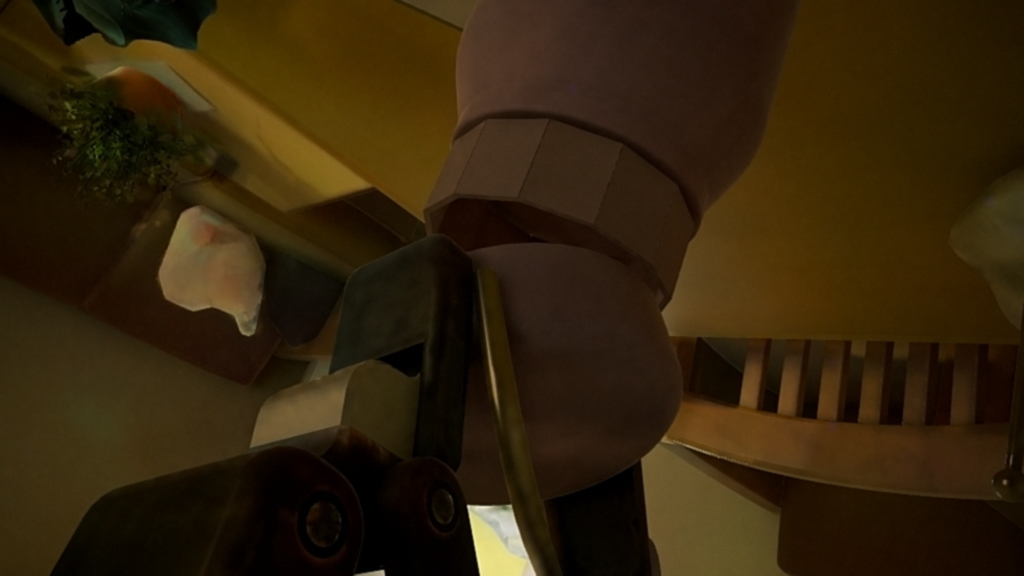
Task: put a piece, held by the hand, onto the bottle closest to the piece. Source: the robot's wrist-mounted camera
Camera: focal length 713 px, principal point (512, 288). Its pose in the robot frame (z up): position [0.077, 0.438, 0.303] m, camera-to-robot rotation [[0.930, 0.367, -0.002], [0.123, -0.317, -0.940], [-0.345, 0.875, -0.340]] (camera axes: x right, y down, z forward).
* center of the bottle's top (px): (542, 267)
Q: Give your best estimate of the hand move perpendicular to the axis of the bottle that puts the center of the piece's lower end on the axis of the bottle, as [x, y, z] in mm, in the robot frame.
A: [0.1, 0.3, 0.0]
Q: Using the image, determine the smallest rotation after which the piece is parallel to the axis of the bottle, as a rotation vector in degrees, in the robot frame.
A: [25, -24, 0]
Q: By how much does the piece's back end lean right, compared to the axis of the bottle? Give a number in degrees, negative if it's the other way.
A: 24
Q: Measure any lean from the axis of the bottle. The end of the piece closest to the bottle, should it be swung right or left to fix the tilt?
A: It should be swung right.
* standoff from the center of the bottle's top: 19 mm
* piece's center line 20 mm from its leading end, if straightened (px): (473, 446)
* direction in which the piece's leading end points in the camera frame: [-0.14, -0.74, 0.66]
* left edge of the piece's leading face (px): (355, 344)
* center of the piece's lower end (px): (510, 349)
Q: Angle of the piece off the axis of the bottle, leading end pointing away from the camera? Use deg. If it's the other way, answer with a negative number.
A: 25
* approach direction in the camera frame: [0.35, -0.87, 0.34]
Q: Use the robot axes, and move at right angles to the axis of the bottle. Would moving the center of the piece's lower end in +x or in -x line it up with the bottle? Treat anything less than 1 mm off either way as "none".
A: none
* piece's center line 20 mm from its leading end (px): (525, 439)
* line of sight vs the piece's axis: 54°
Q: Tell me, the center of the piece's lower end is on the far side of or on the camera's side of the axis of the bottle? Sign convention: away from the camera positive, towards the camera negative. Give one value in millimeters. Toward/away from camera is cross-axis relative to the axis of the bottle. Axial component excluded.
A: 0
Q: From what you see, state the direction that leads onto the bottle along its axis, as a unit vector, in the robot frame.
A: [0.00, 0.00, -1.00]
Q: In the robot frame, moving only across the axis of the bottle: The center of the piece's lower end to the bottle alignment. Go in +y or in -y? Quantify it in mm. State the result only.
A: 0 mm
